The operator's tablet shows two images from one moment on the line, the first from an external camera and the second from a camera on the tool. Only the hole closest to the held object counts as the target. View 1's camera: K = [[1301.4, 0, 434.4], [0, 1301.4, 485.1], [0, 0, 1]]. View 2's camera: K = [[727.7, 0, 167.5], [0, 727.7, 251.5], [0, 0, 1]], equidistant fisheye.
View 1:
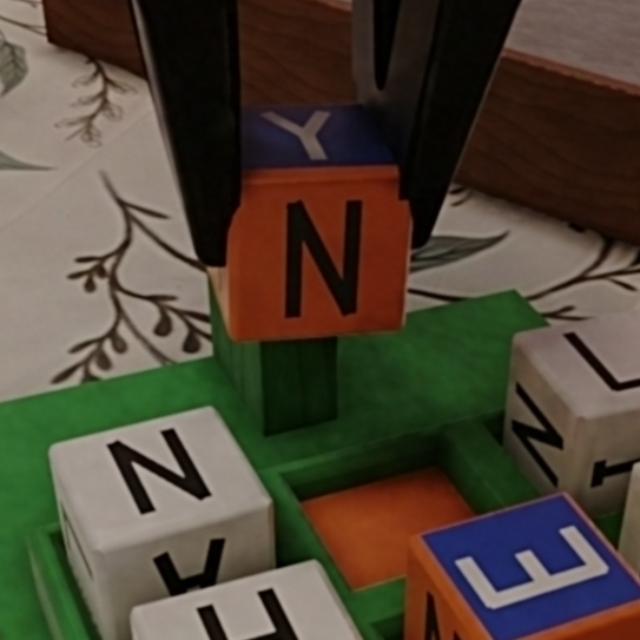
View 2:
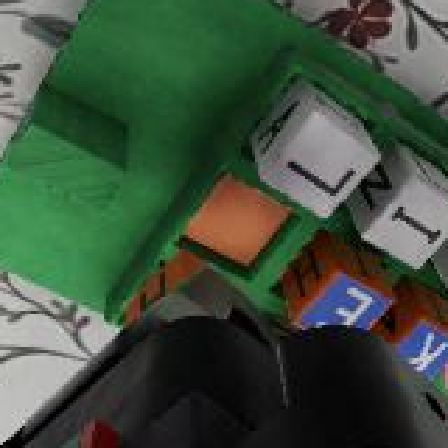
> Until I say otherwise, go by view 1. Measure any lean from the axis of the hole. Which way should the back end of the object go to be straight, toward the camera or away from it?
Toward the camera, by 3.4°.
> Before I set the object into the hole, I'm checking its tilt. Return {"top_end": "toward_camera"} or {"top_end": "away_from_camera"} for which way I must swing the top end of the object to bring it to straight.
{"top_end": "toward_camera"}
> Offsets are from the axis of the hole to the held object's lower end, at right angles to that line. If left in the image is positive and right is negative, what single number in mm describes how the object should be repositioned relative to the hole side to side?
-12 mm
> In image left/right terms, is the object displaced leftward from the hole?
Yes
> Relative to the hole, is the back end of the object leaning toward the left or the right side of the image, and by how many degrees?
Toward the right side, 2.4 degrees
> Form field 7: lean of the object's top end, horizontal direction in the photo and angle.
Right, 2.4°
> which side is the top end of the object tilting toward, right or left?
right
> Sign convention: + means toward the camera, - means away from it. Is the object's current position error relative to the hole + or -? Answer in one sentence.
The error is -.
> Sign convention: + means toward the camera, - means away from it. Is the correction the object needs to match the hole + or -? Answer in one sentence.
The correction is +.
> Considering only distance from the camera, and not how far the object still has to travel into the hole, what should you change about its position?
Move it closer to the camera
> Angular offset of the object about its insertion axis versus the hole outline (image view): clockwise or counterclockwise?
clockwise
